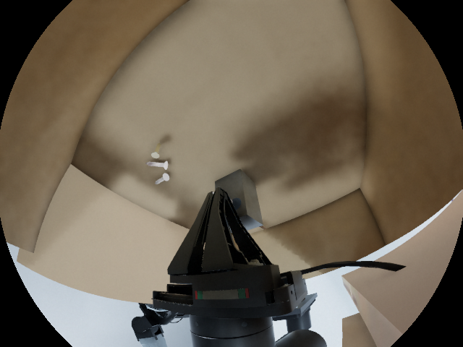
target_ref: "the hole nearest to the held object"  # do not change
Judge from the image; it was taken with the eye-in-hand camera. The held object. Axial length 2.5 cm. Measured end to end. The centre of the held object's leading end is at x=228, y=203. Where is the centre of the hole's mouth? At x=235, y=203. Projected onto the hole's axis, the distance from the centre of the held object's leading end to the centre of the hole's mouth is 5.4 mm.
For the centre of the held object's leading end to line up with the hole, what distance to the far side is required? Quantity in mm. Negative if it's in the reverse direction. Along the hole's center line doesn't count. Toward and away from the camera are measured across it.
-3.3

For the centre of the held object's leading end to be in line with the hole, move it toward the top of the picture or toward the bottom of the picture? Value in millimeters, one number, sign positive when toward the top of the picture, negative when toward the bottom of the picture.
3.2
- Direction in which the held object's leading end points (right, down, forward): [0.53, 0.50, 0.69]
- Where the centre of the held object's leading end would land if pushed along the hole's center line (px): x=231, y=205
